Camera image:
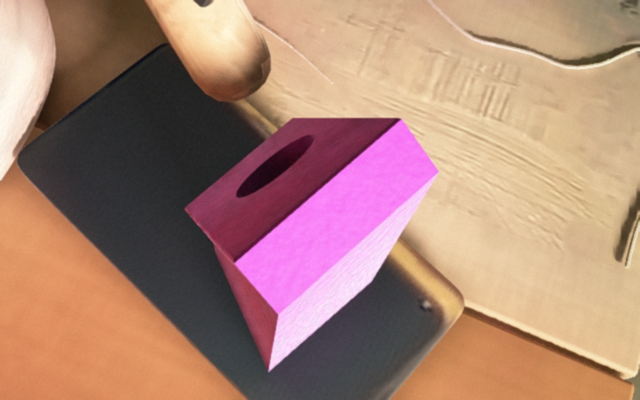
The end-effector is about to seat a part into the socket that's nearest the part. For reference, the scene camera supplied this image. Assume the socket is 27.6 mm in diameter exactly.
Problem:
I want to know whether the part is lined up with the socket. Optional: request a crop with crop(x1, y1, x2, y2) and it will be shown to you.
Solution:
crop(140, 0, 430, 290)
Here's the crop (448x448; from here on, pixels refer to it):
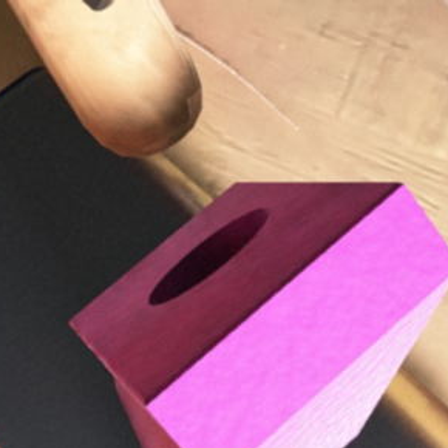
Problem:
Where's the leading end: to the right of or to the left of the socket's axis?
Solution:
Right
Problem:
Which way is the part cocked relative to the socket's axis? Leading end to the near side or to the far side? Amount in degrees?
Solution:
Far side, 3 degrees
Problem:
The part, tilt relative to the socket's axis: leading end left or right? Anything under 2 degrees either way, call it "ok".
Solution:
Left
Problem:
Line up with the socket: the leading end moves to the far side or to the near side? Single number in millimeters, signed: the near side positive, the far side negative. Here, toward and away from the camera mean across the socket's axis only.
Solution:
+1.5
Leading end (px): (169,144)
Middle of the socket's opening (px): (208,255)
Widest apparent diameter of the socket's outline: 153 px
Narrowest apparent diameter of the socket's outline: 32 px
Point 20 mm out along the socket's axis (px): (139,168)
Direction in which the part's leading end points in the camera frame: [0.49, 0.81, 0.33]
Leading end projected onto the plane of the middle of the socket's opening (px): (237,230)
